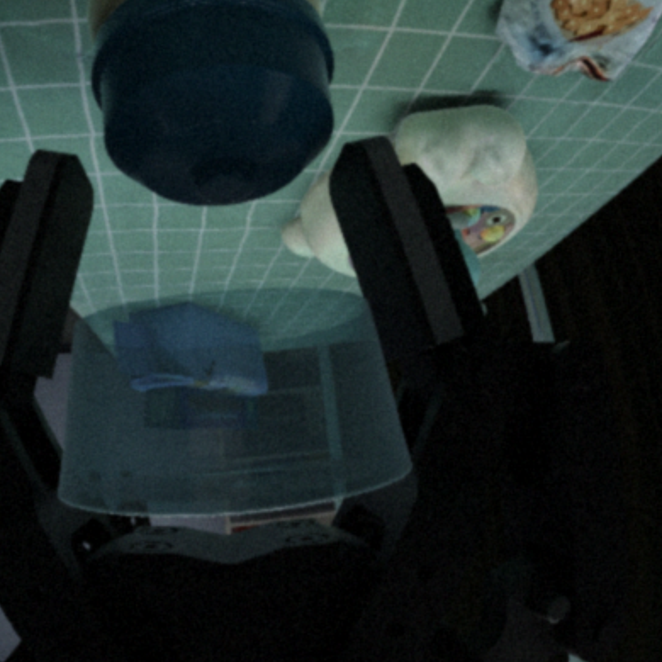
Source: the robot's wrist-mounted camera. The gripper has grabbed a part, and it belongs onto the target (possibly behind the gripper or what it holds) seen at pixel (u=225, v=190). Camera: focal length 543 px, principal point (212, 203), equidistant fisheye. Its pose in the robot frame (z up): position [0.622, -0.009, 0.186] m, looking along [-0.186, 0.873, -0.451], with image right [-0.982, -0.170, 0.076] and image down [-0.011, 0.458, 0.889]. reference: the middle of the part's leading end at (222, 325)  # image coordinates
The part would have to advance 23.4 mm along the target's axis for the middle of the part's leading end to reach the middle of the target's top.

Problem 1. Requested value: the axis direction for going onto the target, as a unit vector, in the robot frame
[0.00, 0.00, -1.00]
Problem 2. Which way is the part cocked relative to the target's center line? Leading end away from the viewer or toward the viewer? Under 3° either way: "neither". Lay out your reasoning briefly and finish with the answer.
If it were straight, the part would be seen about 76° from end-on
It's seen about 80° from end-on
Its tail end leans 80 - 76 = 4° away from the viewer, so its leading end points toward the viewer
Answer: Toward
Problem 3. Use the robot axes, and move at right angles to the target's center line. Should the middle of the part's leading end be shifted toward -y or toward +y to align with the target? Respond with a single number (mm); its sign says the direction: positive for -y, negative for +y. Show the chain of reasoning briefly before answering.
Move to the right ≈ 2.5 mm, along [-0.97, -0.22, 0.00]
Move away from the viewer ≈ -2.4 mm, along [-0.22, 0.97, 0.00]
y: 2.5 × -0.22 + -2.4 × 0.97 = -2.9 mm
Answer: 2.9
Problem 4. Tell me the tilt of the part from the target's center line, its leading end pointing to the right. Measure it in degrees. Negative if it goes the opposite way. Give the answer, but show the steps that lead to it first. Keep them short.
Leading end at (222, 325)
20 mm back along its center line: (232, 448)
If it were straight, that would be at (232, 448)
The difference has a component of 0.5 px to the left
At about 6.46 px/mm, that's 0.5 / 6.46 = 0.1 mm
Its tail end leans asin(0.1 / 20) = 0° that way
Answer: 0
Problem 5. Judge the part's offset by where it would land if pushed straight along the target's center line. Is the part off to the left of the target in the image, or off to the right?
It's off to the left.
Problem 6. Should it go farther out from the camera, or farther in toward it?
Farther in toward the camera, 2.4 mm.
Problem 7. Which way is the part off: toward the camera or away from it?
Away from the camera, 2.4 mm.
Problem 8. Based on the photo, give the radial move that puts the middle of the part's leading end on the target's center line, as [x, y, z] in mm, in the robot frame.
[-1.9, -2.9, 0.0]
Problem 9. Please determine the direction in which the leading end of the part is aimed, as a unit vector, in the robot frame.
[0.01, -0.06, -1.00]
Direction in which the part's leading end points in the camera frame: [-0.07, -0.92, 0.39]
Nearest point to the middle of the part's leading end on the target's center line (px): (237, 320)
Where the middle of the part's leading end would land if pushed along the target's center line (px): (211, 198)
